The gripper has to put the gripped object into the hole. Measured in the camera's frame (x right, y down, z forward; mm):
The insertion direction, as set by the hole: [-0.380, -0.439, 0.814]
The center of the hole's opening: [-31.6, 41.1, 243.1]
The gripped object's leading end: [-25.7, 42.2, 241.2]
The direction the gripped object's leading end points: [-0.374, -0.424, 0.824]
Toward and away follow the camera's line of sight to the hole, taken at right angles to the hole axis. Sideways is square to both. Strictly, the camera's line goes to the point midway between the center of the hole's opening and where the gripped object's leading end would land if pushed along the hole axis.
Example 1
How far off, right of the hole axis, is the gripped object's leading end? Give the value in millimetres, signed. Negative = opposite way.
+4.4

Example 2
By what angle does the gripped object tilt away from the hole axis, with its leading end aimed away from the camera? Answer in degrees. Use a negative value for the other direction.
+1

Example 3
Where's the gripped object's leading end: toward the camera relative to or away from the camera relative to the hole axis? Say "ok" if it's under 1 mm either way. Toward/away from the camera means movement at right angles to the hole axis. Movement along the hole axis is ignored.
Away
